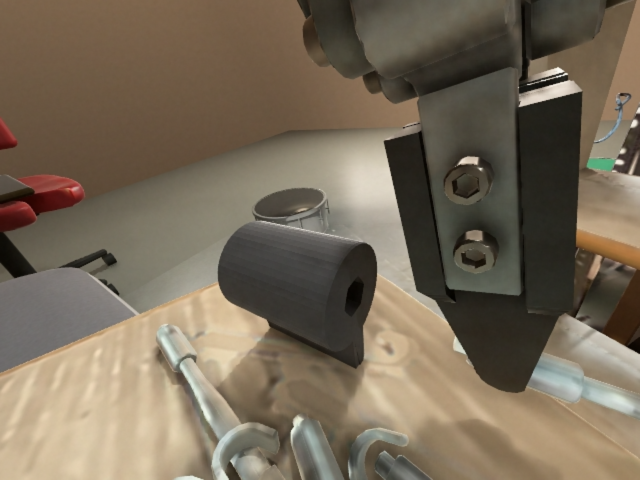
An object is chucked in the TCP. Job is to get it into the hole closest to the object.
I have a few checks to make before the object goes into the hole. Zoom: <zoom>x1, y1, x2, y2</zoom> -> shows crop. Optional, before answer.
<zoom>230, 130, 580, 480</zoom>
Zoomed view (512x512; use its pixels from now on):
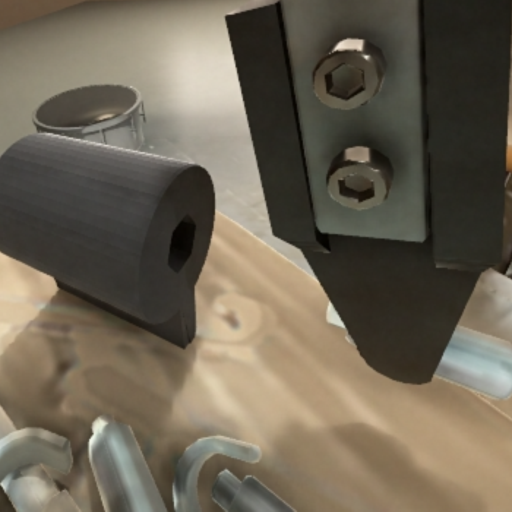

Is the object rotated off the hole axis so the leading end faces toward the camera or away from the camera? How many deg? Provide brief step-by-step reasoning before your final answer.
If it were straight, the object would be seen about 87° from end-on
It's seen about 85° from end-on
Its tail end leans 87 - 85 = 2° toward the camera, so its leading end points away from the camera
Answer: away, 2°

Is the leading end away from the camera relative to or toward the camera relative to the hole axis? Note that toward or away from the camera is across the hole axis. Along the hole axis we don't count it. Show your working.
Leading end at [327, 309], hole at [182, 243]
Gap along the axis ≈ 25.4 mm
Pushed straight in, it lands at [194, 262]
Its miss has a component of 16.9 px away from the camera
Scale that way ≈ 1.88 px/mm
Offset = 16.9 / 1.88 = 9.0 mm
Answer: away

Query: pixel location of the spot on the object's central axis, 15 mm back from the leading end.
[435, 346]

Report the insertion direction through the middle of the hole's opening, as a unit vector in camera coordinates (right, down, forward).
[-0.82, -0.18, 0.54]

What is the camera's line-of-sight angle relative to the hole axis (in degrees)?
67°

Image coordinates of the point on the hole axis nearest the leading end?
[328, 291]

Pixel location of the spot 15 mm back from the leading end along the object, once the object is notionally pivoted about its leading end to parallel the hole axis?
[434, 346]

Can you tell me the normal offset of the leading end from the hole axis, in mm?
9.3 mm

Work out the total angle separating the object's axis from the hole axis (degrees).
1°
